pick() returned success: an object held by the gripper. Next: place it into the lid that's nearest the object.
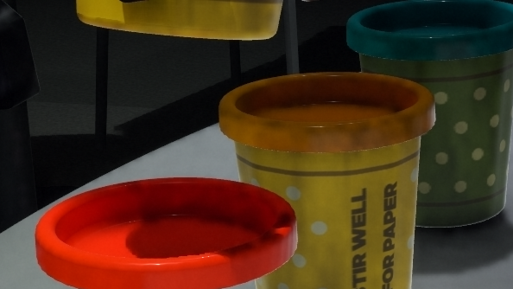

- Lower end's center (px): (176, 31)
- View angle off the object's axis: 86°
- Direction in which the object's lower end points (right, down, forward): [-0.10, 0.98, 0.18]
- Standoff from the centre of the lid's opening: 37.8 mm
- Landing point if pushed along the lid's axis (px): (189, 222)
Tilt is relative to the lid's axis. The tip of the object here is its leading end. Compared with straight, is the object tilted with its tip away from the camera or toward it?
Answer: It's tilted with its tip toward the camera.
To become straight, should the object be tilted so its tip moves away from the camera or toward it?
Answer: It should be tilted so its tip moves away from the camera.
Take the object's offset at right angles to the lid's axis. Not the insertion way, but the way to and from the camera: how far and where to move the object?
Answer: 4.1 mm farther from the camera
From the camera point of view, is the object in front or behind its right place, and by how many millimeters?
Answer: In front, 4.1 mm
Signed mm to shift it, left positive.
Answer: 4.5 mm
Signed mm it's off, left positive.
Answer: -4.5 mm
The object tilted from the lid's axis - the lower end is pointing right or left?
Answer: Left
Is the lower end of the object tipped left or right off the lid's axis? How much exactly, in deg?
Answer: 9° left
